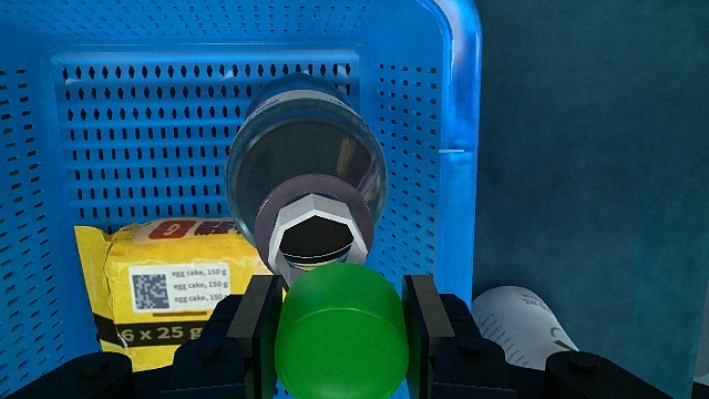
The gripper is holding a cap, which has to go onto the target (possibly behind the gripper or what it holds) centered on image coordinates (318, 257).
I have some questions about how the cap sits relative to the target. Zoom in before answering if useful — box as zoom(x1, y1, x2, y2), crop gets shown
zoom(210, 89, 520, 399)
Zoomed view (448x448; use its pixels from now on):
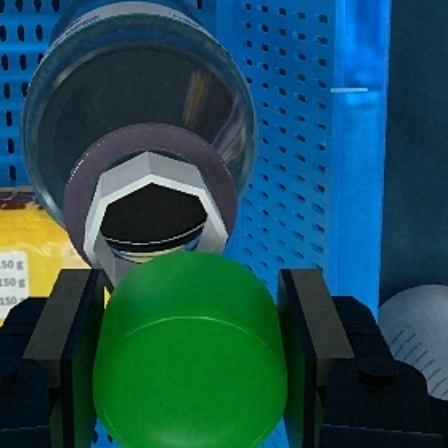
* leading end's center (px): [191, 329]
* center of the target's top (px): [156, 243]
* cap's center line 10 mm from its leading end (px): [190, 362]
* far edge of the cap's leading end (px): [204, 402]
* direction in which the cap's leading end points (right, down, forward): [-0.01, -0.36, 0.93]
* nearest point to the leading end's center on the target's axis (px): [158, 257]
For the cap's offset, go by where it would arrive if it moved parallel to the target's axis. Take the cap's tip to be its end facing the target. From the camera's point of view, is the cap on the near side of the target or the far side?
The far side.
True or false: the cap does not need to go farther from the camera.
True
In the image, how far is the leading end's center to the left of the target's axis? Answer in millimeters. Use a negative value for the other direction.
-3
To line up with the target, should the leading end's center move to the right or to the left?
left
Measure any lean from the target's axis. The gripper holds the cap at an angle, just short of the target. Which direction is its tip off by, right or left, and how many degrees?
Right, 6.5 degrees
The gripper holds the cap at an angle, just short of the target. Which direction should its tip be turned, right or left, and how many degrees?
Left, 6.5 degrees
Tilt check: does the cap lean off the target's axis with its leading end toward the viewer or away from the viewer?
toward
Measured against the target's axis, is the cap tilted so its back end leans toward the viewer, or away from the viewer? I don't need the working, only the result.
away
